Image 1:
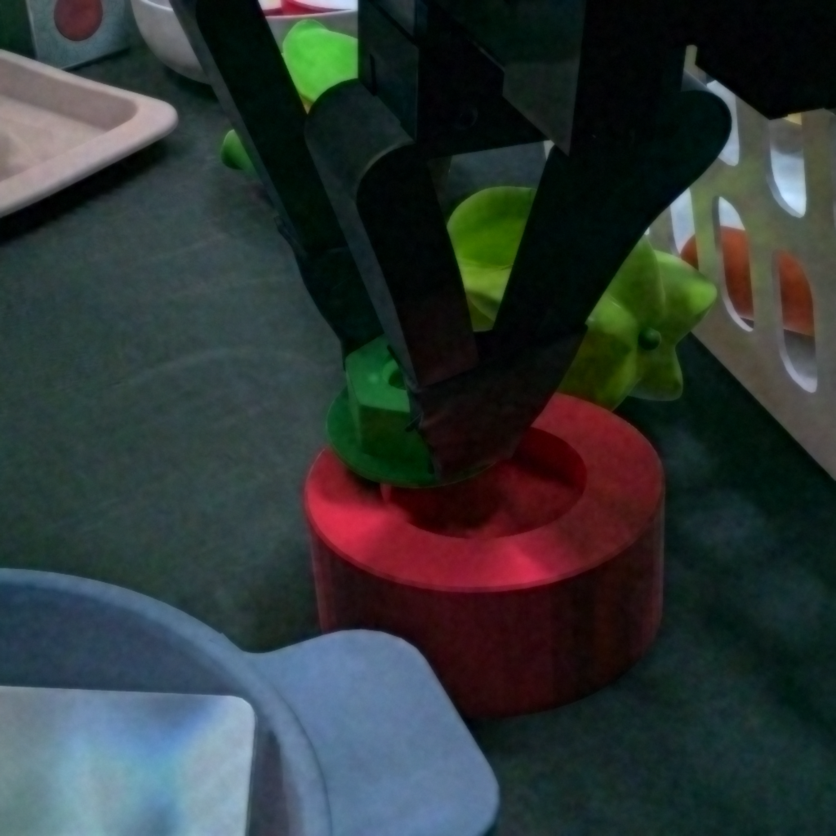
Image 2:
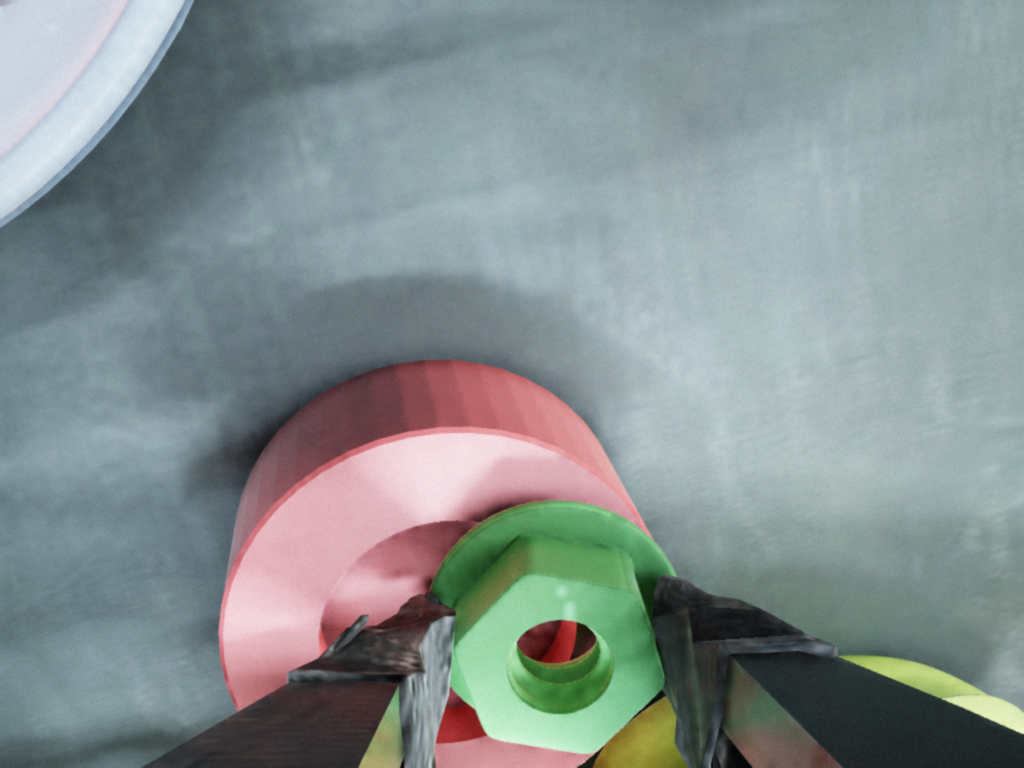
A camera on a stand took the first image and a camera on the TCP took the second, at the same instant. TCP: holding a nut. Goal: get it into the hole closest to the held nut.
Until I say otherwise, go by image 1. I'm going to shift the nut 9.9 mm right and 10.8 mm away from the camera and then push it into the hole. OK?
No. That move goes the wrong way. Tilt the nut's back end 8 degrees away from the camera, pivoting on its leading end. Shift the nut 9.9 mm right and 10.8 mm toward the camera. Then slide it straight in.
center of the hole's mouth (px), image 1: [483, 477]
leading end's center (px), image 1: [423, 425]
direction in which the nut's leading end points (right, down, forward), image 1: [0.07, 0.76, 0.64]
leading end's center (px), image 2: [554, 615]
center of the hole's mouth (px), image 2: [449, 636]
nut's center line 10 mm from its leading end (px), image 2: [558, 654]
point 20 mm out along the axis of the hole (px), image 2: [465, 727]
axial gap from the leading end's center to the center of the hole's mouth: 4.6 mm
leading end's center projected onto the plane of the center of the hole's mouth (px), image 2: [548, 597]
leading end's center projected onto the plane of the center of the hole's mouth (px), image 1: [424, 446]
